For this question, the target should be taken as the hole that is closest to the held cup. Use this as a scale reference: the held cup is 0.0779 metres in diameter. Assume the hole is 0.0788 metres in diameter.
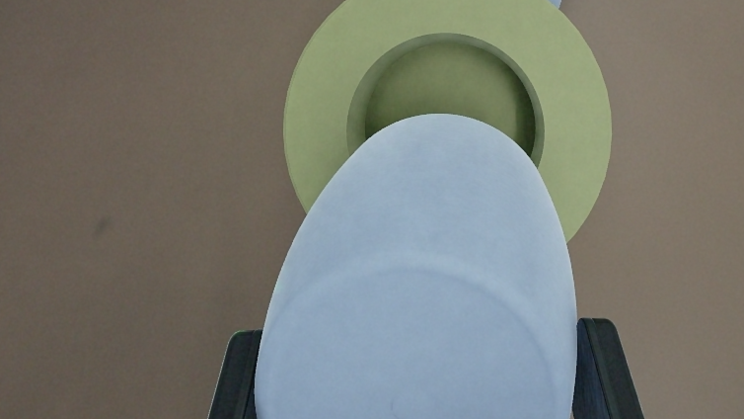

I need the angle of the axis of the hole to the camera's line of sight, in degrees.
5 degrees
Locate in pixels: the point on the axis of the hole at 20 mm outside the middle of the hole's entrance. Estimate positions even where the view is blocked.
[440, 136]
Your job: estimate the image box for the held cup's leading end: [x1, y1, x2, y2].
[330, 113, 551, 328]
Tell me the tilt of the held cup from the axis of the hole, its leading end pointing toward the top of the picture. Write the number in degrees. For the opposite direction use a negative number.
+4
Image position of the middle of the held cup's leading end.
[440, 223]
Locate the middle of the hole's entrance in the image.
[444, 133]
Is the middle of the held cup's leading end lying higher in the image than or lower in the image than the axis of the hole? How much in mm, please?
Lower, 30 mm
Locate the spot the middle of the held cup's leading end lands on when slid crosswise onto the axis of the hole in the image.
[439, 137]
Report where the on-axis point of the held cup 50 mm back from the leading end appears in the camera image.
[431, 278]
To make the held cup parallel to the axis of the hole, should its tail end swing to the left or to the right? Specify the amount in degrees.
Left, 1 degree
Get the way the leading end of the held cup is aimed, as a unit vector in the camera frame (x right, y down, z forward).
[0.04, -0.14, 0.99]
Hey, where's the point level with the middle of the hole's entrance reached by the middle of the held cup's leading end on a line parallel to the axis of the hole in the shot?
[444, 209]
